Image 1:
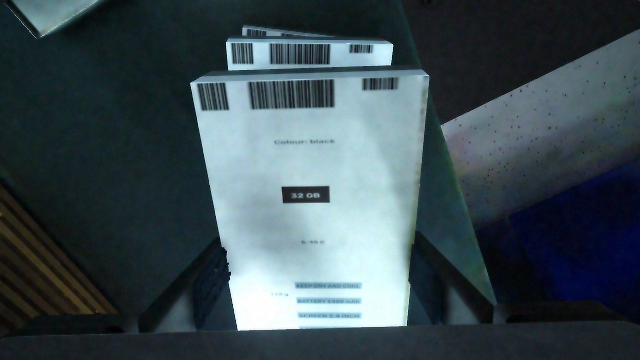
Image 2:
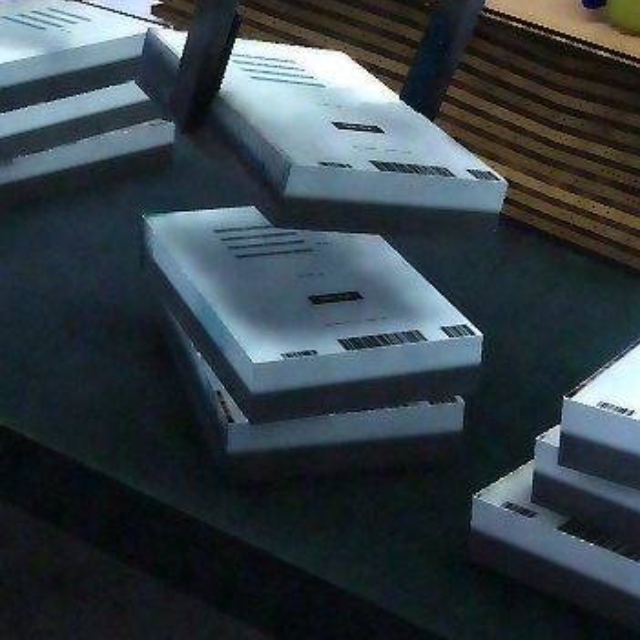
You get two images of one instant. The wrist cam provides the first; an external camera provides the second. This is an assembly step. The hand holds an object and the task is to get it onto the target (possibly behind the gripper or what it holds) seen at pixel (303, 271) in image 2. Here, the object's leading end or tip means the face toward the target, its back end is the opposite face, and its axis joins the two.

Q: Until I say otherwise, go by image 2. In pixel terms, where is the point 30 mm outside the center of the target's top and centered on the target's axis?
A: [306, 199]
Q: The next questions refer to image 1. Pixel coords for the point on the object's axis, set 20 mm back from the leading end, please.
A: [316, 244]
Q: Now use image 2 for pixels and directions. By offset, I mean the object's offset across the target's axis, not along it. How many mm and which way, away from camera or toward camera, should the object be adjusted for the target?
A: 3 mm toward the camera.
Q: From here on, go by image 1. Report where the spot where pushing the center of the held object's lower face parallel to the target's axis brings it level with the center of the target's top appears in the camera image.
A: [309, 178]
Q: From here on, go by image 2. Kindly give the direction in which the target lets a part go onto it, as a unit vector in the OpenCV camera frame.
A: [-0.10, 0.95, 0.28]
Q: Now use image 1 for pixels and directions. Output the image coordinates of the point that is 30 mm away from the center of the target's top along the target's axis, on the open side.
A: [315, 199]
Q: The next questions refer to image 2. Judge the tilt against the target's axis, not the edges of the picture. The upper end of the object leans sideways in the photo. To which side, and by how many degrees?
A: Right, 10.9°
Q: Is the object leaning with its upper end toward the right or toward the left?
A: Its upper end is leaning toward the right.
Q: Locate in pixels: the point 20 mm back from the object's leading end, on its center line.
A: [317, 111]
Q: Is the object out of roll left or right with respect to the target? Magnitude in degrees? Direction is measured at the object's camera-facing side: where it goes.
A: Right, 4.0 degrees
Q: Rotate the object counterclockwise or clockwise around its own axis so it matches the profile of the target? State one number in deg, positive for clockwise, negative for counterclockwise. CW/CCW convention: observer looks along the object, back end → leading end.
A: 4.0
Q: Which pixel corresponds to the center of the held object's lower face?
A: [305, 159]
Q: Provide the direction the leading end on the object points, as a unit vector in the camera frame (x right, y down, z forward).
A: [-0.28, 0.93, 0.22]
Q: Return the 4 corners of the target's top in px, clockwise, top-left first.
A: [140, 214], [342, 197], [484, 334], [253, 363]
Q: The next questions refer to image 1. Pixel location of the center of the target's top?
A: [309, 173]
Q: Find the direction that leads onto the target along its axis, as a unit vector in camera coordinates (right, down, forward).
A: [-0.14, -0.48, 0.87]
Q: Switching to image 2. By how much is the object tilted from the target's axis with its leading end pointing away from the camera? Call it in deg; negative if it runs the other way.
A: -1.3
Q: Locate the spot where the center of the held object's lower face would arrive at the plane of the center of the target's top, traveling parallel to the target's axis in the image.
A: [300, 267]
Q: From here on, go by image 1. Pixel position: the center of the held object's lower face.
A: [319, 221]
